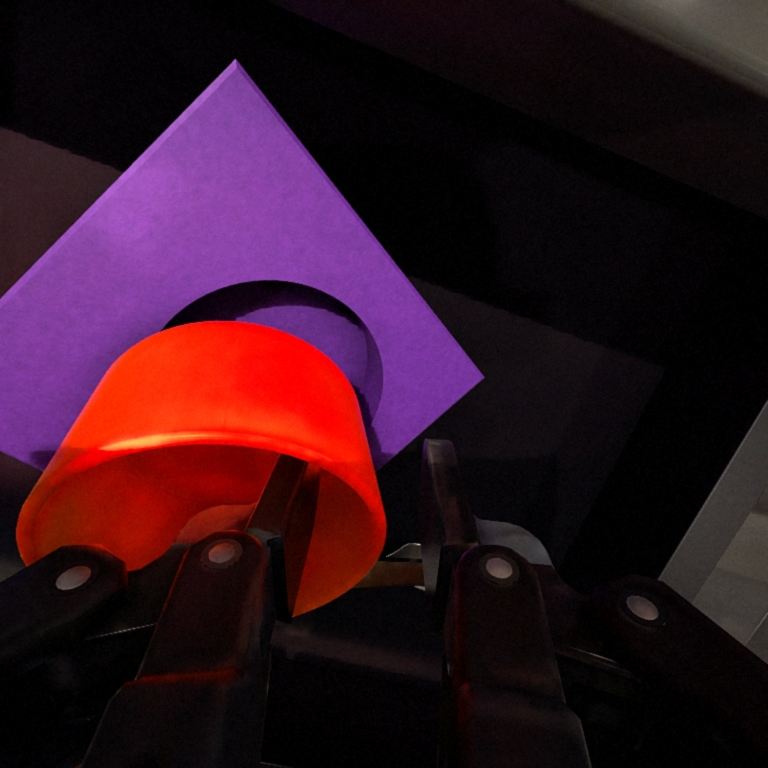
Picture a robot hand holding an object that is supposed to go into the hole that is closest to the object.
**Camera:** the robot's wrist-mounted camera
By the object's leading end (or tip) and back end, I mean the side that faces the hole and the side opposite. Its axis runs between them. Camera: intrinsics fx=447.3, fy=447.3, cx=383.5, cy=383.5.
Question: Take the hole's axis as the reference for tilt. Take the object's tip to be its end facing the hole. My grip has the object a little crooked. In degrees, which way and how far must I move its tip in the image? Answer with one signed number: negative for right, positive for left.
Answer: 9°
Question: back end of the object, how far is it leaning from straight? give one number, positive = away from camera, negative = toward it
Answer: +10°
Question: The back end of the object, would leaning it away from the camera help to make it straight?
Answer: No
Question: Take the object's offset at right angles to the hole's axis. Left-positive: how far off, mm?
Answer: 8.9 mm
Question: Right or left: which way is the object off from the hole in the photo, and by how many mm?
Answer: Left, 8.9 mm
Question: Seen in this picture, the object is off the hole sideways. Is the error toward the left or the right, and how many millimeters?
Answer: Toward the left, 8.9 mm
